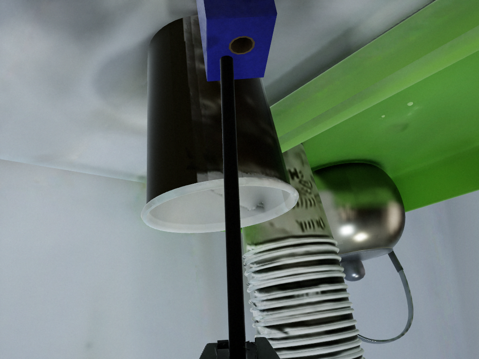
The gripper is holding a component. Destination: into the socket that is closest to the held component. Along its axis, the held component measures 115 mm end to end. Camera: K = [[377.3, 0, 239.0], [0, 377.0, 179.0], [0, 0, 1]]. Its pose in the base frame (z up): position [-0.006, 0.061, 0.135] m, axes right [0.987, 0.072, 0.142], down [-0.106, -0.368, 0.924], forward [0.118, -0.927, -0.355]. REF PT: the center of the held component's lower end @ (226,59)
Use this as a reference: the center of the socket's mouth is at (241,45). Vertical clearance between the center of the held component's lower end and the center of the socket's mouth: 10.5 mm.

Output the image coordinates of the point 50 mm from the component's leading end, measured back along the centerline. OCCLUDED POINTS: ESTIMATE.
(232,212)
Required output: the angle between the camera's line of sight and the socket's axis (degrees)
50°
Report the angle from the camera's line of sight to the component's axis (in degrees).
54°
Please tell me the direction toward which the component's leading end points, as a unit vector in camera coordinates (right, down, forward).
[-0.04, -0.95, 0.32]
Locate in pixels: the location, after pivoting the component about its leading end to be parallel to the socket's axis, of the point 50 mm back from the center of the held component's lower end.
(250,209)
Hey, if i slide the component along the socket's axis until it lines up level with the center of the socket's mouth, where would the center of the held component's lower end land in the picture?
(222,33)
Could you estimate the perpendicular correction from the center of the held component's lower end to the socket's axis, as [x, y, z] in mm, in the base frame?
[7.0, -6.2, 0.0]
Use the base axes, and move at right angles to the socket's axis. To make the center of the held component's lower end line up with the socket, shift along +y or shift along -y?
-y
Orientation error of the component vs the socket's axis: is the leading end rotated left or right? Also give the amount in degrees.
Right, 6°
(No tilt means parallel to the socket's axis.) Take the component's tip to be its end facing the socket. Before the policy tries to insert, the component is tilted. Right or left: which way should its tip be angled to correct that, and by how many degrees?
Left, 6 degrees
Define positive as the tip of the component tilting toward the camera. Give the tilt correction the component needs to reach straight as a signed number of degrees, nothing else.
-2
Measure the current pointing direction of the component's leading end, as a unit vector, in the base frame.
[0.10, 0.05, -0.99]
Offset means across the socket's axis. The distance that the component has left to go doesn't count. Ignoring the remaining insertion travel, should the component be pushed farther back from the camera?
Yes.
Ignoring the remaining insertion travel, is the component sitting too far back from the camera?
No.
